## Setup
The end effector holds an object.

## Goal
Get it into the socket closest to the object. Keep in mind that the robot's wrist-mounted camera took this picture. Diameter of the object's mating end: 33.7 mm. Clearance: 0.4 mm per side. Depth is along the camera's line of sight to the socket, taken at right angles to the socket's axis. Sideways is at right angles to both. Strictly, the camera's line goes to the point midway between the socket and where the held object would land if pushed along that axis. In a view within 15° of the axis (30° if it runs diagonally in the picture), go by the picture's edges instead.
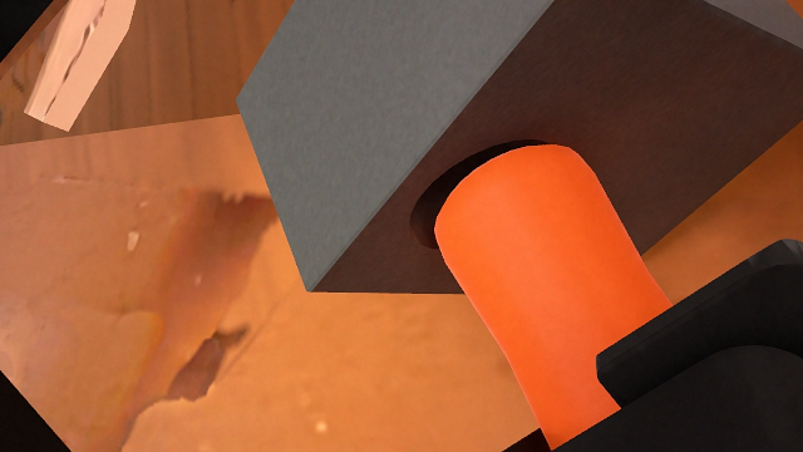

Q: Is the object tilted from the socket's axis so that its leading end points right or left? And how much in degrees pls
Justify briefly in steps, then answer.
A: Leading end at (504, 193)
30 mm back along its center line: (577, 316)
If it were straight, that would be at (574, 318)
The difference has a component of 3.6 px right
At about 5.51 px/mm, that's 3.6 / 5.51 = 0.7 mm
Its back end leans asin(0.7 / 30) = 1° that way, so its leading end points left
Answer: 1 degree left
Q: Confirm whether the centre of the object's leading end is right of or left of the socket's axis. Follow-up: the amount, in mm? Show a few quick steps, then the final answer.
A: Leading end at (504, 193), socket at (487, 198)
Gap along the axis ≈ 1.4 mm
Pushed straight in, it lands at (501, 188)
Its miss has a component of 16.5 px right
Scale that way ≈ 4.94 px/mm
Offset = 16.5 / 4.94 = 3.3 mm
Answer: 3.3 mm right
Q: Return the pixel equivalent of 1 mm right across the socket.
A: 4.9
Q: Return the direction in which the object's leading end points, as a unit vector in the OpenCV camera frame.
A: [-0.38, -0.77, 0.52]
